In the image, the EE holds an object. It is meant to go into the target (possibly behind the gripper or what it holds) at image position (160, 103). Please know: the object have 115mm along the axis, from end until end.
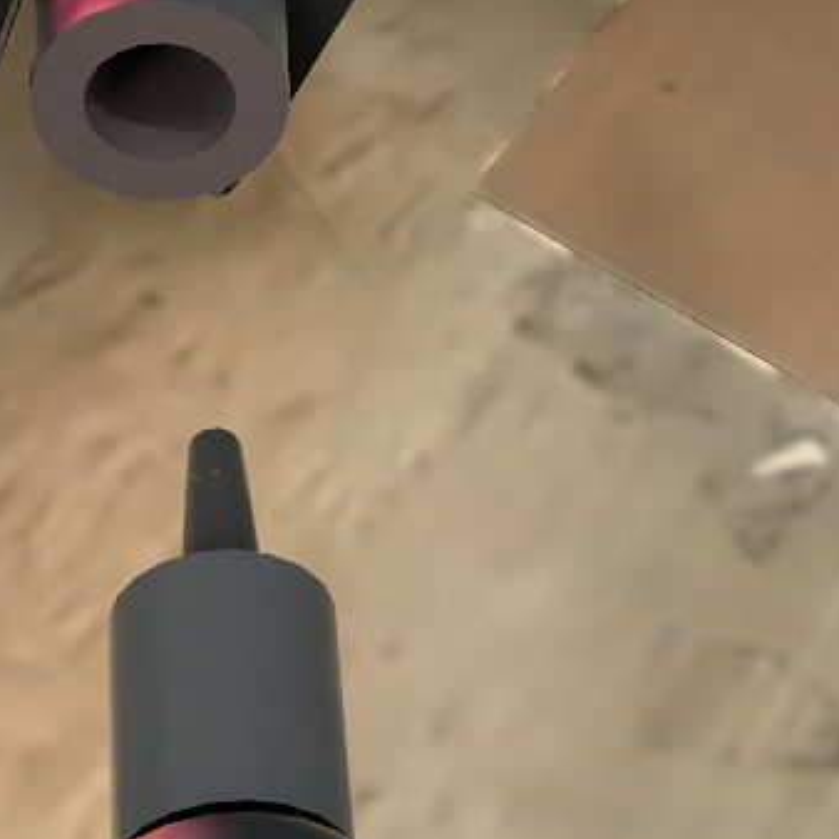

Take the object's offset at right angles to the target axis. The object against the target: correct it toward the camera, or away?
toward the camera
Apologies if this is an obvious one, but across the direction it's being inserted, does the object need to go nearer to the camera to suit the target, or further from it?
nearer
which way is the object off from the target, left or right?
right
